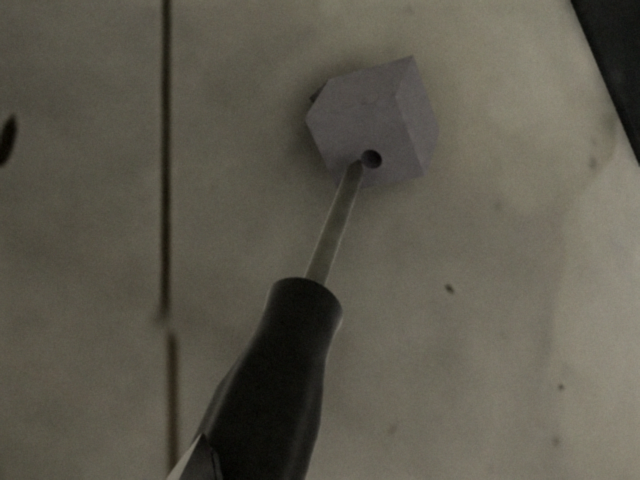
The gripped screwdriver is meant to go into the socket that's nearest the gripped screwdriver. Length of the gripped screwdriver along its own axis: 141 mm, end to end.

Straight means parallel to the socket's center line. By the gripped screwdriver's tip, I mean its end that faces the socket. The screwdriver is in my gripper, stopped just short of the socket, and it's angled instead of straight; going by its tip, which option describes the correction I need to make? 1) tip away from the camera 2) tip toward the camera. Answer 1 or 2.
2

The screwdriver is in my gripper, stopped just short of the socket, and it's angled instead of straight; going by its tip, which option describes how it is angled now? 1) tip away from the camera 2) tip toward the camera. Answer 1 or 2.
1

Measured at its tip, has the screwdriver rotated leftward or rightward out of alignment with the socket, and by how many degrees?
Leftward, 2°

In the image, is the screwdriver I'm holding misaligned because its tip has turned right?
No

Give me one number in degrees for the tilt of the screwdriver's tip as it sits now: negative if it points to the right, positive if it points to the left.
+2°

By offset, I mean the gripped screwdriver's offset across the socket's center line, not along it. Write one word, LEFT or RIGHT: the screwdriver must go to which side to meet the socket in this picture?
RIGHT

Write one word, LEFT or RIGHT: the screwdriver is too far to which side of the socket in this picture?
LEFT
